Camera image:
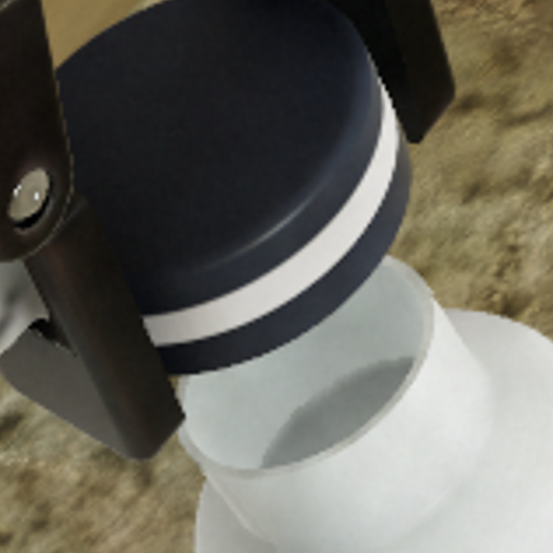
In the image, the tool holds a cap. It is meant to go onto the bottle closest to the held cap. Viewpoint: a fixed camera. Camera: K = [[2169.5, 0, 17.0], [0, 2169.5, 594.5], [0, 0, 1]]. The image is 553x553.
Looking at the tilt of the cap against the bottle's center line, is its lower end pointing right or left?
left
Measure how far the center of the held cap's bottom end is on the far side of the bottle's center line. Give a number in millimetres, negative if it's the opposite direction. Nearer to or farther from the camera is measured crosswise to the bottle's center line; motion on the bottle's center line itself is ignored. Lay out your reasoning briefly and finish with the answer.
Lower end at (223, 223), bottle at (300, 362)
Gap along the axis ≈ 23.1 mm
Pushed straight on, it lands at (323, 365)
Its miss has a component of 15.8 px towards the camera
Scale that way ≈ 5.86 px/mm
Offset = 15.8 / 5.86 = 2.7 mm
Final answer: -2.7
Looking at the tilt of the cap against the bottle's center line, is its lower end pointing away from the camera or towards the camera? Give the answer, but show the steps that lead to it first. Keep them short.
Lower end at (223, 223)
10 mm back along its center line: (187, 156)
If it were straight, that would be at (176, 155)
The difference has a component of 6.6 px towards the camera
At about 5.62 px/mm, that's 6.6 / 5.62 = 1.2 mm
Its back end leans asin(1.2 / 10) = 7° that way, so its lower end points away from the camera
Final answer: away
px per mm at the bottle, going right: 9.2
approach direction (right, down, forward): [0.53, 0.56, 0.64]
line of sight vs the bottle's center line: 50°
